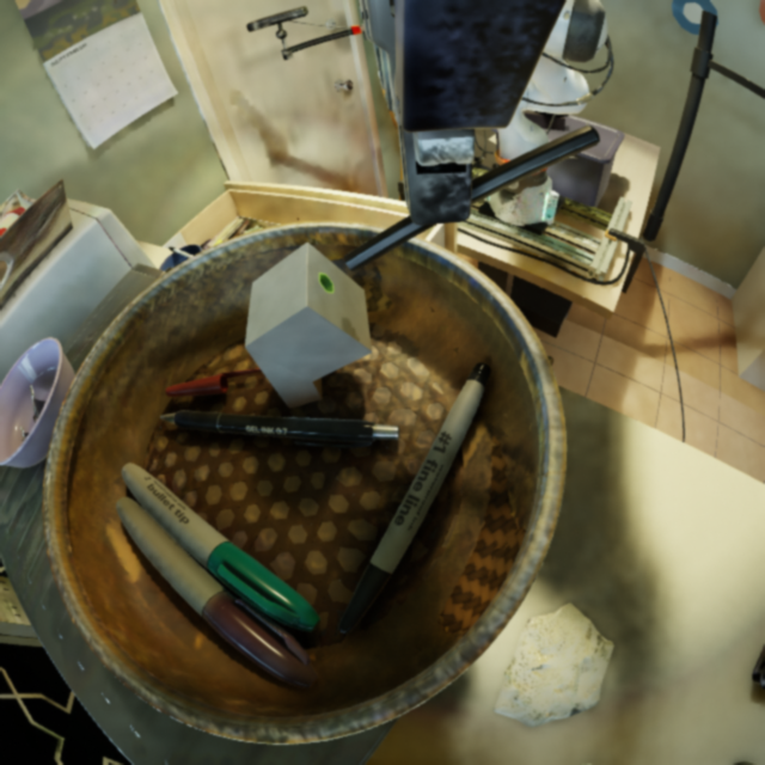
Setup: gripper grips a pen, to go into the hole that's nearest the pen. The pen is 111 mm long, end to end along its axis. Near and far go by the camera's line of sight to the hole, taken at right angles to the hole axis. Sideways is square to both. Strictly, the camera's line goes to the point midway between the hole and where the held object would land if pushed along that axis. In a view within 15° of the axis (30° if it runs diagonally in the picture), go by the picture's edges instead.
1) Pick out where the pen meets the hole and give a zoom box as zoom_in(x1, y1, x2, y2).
zoom_in(270, 180, 420, 330)
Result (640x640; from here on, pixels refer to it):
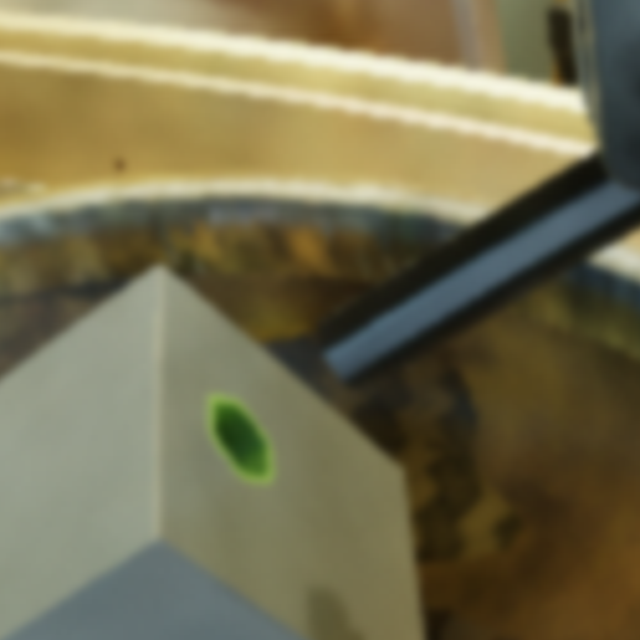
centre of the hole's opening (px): (241, 439)
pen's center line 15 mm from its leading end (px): (472, 276)
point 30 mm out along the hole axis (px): (493, 287)
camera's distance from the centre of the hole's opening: 16.0 cm
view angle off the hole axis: 63 degrees
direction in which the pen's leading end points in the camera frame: [-0.82, 0.38, 0.43]
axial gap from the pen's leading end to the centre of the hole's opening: 13.7 mm
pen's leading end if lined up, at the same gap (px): (351, 371)

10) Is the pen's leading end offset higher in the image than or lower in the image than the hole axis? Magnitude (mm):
higher, 1.6 mm

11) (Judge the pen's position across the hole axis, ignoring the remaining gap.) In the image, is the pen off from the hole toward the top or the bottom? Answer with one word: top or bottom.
top

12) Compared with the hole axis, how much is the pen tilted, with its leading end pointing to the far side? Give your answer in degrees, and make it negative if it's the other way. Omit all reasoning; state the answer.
-1
